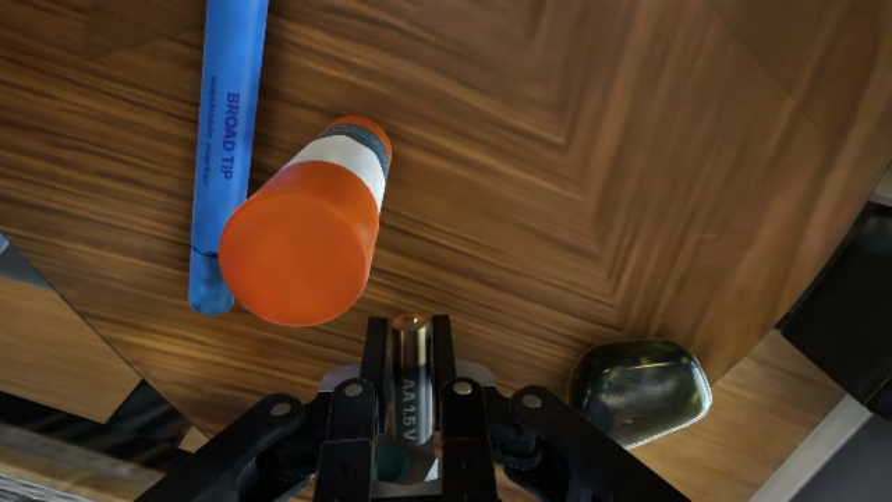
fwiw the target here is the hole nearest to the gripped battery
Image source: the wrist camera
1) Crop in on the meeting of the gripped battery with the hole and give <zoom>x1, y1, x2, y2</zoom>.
<zoom>290, 242, 550, 502</zoom>
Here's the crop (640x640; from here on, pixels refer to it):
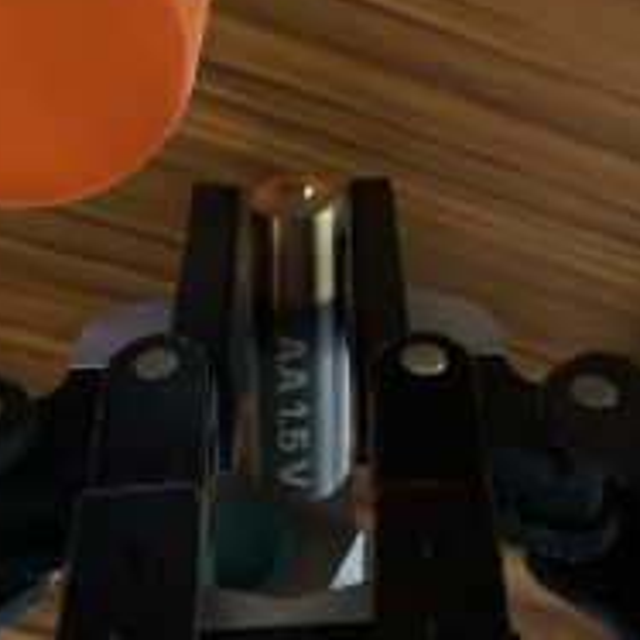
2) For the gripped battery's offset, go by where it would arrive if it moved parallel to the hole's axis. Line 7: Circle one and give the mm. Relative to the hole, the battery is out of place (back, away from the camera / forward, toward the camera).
Back, away from the camera, 8.0 mm
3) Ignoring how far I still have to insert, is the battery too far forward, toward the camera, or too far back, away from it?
It's too far back.
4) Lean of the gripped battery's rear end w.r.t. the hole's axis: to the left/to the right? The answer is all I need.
Right
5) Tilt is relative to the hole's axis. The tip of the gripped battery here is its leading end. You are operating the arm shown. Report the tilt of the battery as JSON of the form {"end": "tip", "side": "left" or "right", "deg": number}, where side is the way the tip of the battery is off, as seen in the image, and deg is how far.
{"end": "tip", "side": "left", "deg": 3}
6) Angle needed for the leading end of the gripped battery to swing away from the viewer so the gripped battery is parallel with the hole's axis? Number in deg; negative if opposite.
24
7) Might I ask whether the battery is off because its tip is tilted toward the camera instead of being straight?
Yes
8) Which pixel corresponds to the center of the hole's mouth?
(231,557)
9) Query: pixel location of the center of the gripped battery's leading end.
(301,480)
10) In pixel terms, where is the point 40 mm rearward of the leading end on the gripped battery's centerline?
(298,243)
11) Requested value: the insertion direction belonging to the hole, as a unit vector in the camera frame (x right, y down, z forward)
[-0.02, 0.79, 0.62]
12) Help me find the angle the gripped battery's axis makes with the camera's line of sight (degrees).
55°
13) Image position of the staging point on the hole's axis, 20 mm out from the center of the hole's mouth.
(223,485)
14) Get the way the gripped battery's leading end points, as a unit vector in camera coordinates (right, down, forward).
[-0.01, 0.97, 0.25]
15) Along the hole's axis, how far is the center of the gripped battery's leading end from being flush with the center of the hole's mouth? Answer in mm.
5.2 mm
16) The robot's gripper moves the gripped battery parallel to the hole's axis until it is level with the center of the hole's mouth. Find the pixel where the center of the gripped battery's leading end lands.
(301,498)
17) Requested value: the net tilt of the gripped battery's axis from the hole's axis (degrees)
24°
